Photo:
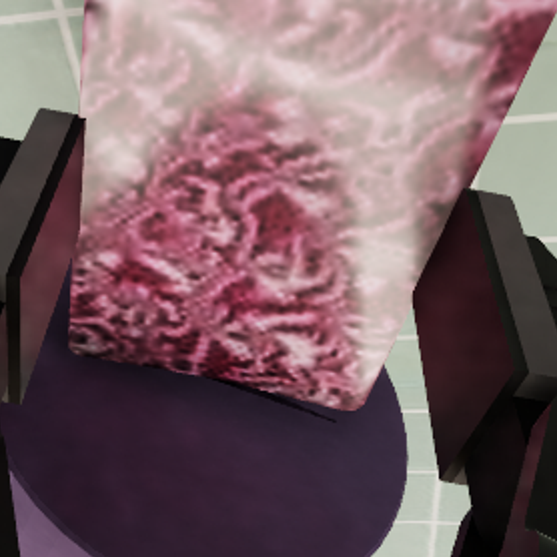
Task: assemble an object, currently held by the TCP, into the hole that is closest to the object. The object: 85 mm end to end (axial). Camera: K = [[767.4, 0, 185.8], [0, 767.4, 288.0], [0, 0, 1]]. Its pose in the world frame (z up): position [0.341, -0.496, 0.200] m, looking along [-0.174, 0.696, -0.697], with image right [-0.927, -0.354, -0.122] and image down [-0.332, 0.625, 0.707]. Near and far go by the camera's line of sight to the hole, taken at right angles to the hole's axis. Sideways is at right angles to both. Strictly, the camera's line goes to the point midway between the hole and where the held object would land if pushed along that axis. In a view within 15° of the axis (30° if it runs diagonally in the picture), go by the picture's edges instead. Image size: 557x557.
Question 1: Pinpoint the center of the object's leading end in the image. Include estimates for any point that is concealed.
[214, 381]
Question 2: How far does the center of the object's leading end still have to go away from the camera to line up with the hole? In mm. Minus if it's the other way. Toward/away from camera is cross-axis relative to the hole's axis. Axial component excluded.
+6.2
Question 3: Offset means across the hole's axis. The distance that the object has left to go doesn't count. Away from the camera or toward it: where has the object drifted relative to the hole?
Toward it
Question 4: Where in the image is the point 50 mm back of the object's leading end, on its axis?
[271, 164]
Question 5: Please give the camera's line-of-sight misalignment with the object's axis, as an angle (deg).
39.8 degrees
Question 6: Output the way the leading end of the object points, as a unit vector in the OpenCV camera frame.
[-0.14, 0.71, 0.69]
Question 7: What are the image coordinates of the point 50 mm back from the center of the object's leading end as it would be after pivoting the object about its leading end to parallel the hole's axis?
[346, 192]
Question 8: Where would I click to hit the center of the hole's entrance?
[209, 372]
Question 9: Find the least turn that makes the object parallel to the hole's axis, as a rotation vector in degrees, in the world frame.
[-2, 0, -13]
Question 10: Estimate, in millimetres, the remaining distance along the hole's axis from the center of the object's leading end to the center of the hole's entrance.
5.8 mm
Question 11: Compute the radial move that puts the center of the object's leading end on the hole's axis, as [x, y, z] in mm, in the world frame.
[-0.8, 0.0, -6.3]
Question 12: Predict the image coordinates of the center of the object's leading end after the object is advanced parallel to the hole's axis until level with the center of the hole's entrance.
[202, 397]
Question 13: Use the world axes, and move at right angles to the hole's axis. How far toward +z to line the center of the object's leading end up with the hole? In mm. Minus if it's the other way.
-6.3
